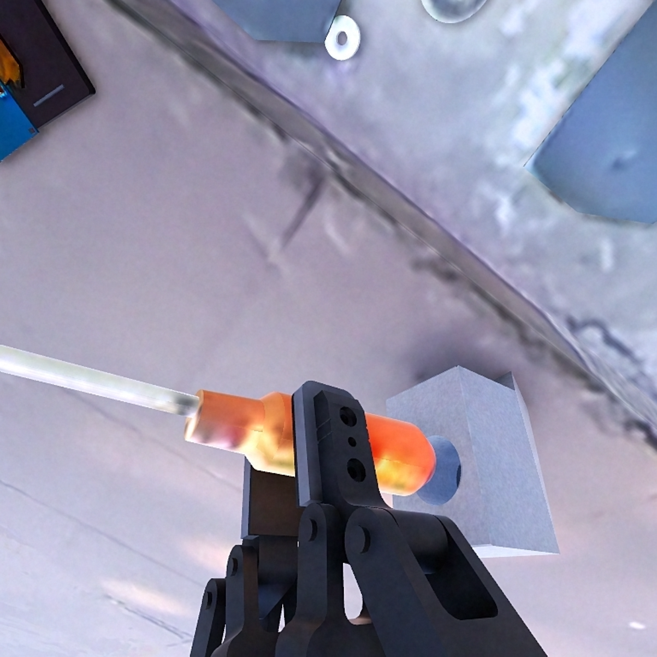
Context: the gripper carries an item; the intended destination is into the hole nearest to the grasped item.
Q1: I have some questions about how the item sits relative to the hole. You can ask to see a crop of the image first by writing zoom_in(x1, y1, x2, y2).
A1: zoom_in(230, 277, 610, 657)
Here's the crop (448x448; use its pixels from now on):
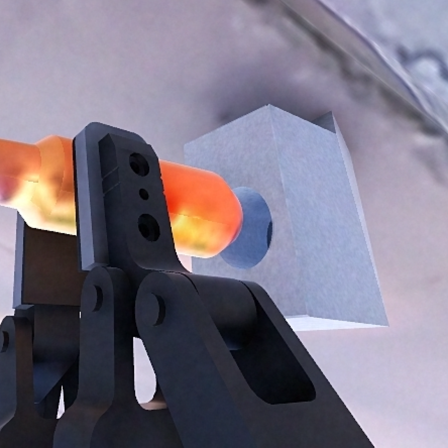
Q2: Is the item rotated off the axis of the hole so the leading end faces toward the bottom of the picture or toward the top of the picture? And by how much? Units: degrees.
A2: up, 1°
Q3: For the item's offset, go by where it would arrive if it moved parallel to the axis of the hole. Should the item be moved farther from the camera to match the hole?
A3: Yes
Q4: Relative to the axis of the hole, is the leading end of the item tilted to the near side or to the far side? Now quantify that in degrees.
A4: 0°
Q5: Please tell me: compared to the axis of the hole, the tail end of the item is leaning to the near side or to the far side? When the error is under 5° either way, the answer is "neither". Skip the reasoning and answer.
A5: neither
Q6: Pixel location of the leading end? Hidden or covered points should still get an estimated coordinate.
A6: (223, 217)
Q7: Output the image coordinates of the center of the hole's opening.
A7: (240, 226)
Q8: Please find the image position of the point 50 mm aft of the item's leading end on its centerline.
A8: (107, 191)
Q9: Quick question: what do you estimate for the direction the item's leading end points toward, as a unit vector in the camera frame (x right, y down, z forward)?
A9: [0.82, 0.32, 0.47]
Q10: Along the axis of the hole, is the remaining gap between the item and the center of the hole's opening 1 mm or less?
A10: no
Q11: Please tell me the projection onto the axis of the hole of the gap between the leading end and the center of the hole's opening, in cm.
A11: 2.13 cm
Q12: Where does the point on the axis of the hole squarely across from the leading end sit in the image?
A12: (201, 217)
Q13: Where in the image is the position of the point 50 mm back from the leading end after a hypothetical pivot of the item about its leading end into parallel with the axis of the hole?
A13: (108, 188)
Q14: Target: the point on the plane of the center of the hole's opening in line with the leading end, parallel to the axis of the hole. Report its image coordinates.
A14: (263, 227)
